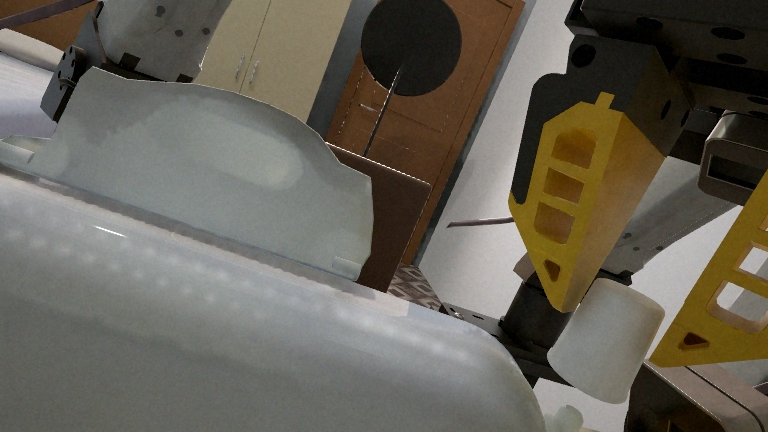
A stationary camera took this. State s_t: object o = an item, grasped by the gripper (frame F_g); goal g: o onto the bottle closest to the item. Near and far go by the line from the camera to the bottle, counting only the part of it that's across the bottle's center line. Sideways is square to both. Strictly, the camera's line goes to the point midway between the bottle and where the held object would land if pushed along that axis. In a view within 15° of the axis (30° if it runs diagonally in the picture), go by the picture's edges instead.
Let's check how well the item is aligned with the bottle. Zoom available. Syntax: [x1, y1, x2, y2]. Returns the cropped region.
[480, 272, 640, 432]
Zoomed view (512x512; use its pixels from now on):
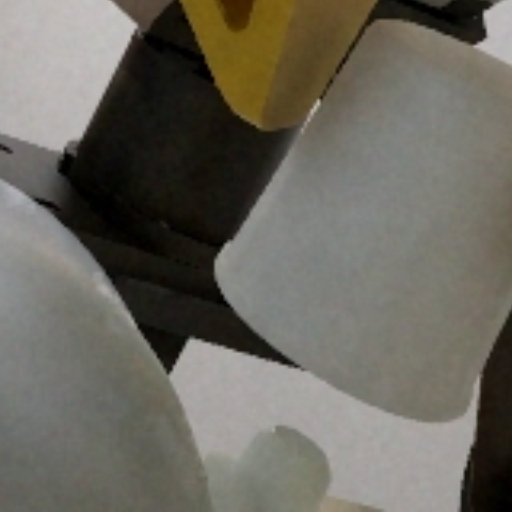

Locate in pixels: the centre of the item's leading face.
(334, 334)

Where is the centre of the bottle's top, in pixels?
(301, 443)

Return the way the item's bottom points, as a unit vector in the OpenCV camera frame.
[-0.35, 0.91, 0.23]

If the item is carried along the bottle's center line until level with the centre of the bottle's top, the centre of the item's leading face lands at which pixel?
(296, 403)

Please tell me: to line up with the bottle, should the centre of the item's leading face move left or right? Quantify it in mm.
Right, 1.9 mm

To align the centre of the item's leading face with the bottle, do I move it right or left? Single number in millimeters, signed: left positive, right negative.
-1.9

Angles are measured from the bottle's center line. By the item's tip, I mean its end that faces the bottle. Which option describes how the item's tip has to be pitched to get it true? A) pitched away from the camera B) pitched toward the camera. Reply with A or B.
B

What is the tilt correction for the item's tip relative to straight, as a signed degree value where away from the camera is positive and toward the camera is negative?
-4°

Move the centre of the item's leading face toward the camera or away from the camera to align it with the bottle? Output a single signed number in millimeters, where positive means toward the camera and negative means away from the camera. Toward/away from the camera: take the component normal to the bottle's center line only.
8.8

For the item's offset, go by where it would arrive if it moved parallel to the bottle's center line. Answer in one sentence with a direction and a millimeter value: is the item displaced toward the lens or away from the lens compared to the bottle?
It is displaced 8.8 mm away from the lens.
